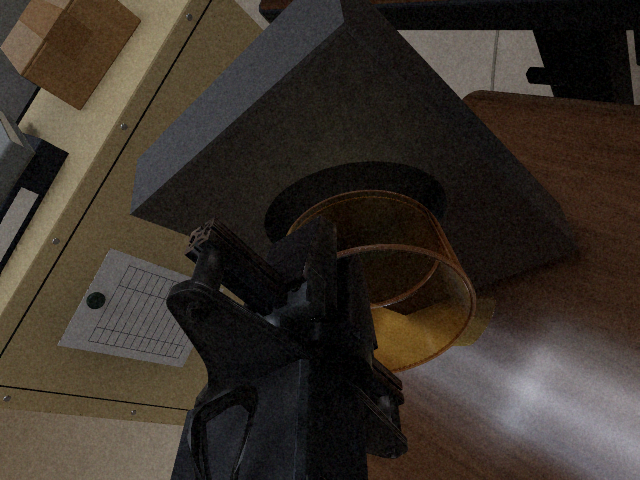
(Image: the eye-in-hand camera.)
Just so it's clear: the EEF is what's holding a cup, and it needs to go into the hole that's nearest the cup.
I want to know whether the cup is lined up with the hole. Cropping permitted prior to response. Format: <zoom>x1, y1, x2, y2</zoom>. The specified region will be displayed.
<zoom>130, 70, 490, 430</zoom>
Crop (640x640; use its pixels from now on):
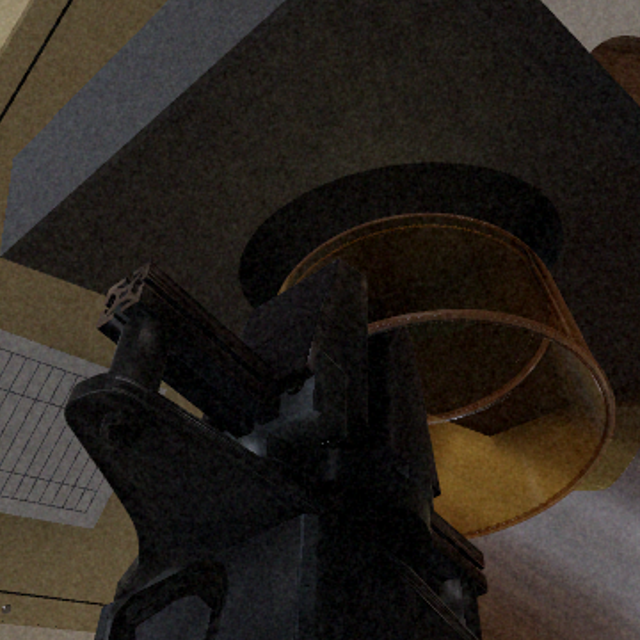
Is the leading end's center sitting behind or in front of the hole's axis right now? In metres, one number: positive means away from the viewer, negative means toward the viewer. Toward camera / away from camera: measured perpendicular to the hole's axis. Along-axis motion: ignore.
0.0104
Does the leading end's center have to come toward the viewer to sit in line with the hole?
yes
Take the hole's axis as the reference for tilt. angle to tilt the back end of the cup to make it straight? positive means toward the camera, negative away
-18°
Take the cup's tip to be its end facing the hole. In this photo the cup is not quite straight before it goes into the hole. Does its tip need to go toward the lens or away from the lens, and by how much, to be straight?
Toward the lens, 18°
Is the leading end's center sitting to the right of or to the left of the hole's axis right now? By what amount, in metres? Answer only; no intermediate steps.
right, 0.0005 m
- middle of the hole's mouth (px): [400, 268]
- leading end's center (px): [412, 328]
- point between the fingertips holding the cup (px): [330, 305]
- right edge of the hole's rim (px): [562, 242]
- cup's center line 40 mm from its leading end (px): [433, 446]
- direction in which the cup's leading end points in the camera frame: [-0.05, -0.66, 0.75]
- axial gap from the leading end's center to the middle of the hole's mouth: 0.0130 m
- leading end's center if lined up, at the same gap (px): [407, 310]
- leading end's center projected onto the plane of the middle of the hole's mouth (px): [405, 288]
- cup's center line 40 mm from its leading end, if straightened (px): [435, 470]
